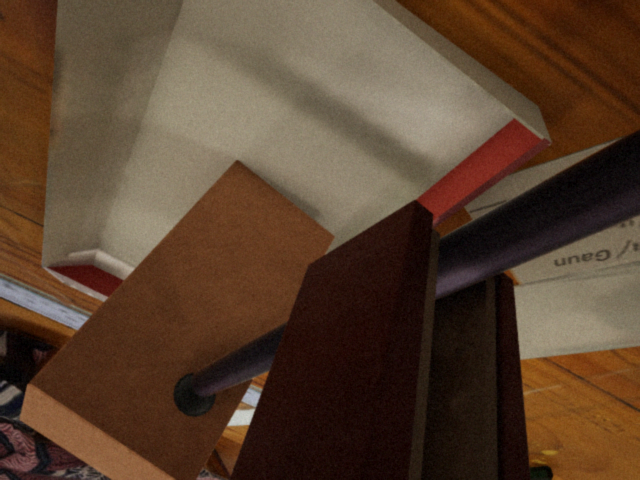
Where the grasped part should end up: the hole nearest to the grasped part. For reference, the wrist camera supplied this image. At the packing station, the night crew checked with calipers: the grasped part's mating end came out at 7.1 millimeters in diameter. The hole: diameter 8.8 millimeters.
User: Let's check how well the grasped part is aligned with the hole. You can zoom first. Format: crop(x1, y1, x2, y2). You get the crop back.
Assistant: crop(150, 340, 260, 450)
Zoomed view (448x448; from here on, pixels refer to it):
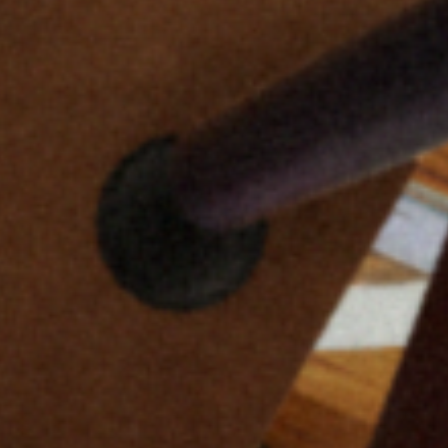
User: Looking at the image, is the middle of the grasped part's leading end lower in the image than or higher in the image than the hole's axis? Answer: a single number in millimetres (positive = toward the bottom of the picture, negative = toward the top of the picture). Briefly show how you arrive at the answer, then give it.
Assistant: Leading end at [210, 177], hole at [183, 220]
Gap along the axis ≈ 3.0 mm
Pushed straight in, it lands at [194, 190]
Its miss has a component of 32.1 px toward the top of the picture
Scale that way ≈ 17.15 px/mm
Offset = 32.1 / 17.15 = 1.9 mm
=> -1.9
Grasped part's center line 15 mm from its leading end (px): [338, 116]
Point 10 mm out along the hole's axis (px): [239, 179]
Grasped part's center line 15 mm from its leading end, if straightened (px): [300, 108]
